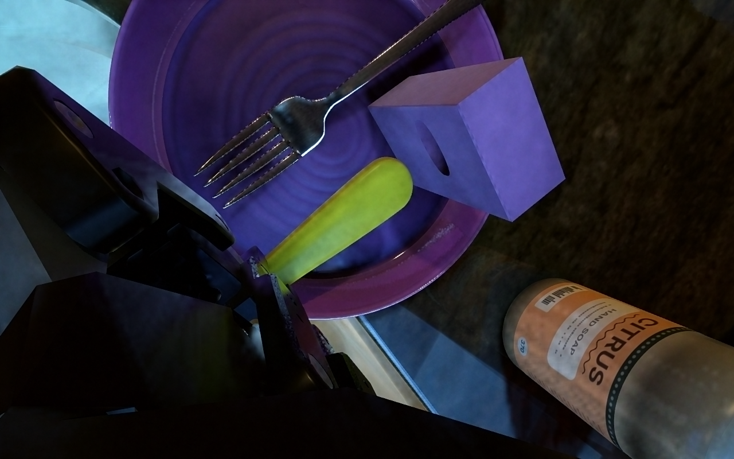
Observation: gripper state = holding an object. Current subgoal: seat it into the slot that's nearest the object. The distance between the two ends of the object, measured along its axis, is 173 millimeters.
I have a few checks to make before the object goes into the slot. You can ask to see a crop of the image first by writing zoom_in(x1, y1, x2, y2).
zoom_in(230, 30, 540, 340)
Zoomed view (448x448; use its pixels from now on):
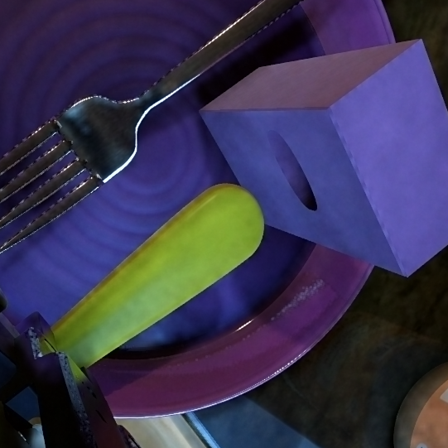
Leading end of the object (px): (256, 201)
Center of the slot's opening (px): (292, 171)
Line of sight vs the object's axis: 73.4°
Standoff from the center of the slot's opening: 14.2 mm
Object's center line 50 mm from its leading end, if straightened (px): (111, 311)
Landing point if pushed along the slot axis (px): (295, 172)

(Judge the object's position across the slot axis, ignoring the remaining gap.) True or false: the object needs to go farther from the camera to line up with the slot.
True

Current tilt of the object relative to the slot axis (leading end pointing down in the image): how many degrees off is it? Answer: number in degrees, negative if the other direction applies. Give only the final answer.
-0.5
